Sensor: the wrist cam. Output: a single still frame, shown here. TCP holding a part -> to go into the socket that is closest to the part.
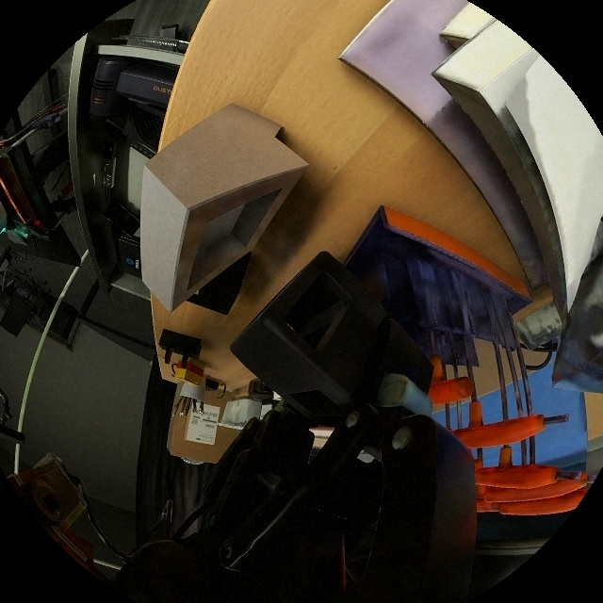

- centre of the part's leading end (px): (272, 300)
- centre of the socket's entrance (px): (231, 239)
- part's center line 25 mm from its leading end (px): (314, 340)
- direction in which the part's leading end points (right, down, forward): [-0.71, -0.69, -0.11]
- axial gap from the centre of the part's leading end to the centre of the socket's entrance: 32.0 mm
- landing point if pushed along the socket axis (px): (219, 248)
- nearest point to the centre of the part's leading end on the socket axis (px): (282, 289)
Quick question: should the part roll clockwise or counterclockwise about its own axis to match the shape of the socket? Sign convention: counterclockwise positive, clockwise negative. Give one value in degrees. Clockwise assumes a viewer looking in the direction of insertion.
-2
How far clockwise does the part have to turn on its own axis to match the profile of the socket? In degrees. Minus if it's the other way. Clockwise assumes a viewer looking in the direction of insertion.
2
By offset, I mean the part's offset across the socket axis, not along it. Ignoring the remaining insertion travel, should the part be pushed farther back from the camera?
Yes.
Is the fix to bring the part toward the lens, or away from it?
Away from the lens, 3.2 mm.
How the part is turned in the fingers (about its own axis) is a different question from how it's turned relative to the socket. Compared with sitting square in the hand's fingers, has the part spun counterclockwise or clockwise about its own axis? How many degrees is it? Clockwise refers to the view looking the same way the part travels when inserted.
1 degree counterclockwise
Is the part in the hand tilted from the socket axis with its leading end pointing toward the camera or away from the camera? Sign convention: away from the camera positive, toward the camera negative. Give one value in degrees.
-1
